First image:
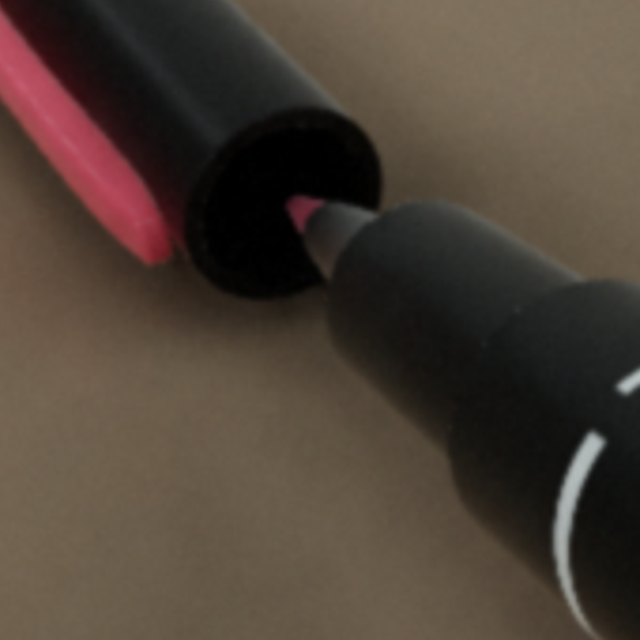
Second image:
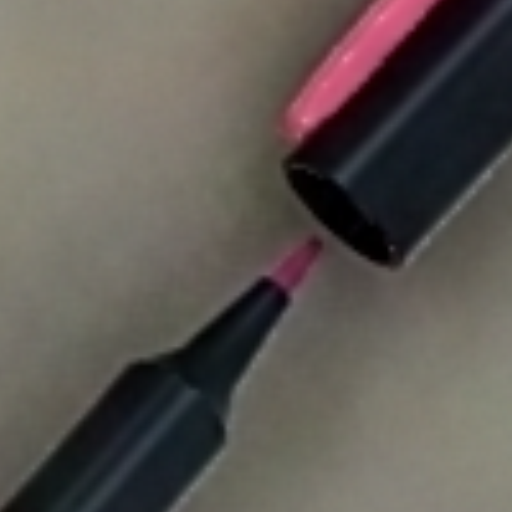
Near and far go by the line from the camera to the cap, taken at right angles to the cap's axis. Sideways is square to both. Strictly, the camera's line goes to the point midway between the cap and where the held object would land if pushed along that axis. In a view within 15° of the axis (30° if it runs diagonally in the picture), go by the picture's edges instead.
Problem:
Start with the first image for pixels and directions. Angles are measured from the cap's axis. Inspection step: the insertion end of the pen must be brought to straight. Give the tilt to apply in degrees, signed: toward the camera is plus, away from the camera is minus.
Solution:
14°

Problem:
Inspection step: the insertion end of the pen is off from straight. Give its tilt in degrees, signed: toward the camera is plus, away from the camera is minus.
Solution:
-14°

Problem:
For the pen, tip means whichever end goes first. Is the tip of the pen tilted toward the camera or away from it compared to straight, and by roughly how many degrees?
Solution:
Away from the camera, 14°

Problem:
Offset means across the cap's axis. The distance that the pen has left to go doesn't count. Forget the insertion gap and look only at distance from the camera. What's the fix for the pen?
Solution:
Move it away from the camera.

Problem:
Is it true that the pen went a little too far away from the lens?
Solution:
No

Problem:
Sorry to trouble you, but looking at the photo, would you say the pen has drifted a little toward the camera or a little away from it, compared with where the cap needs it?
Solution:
toward
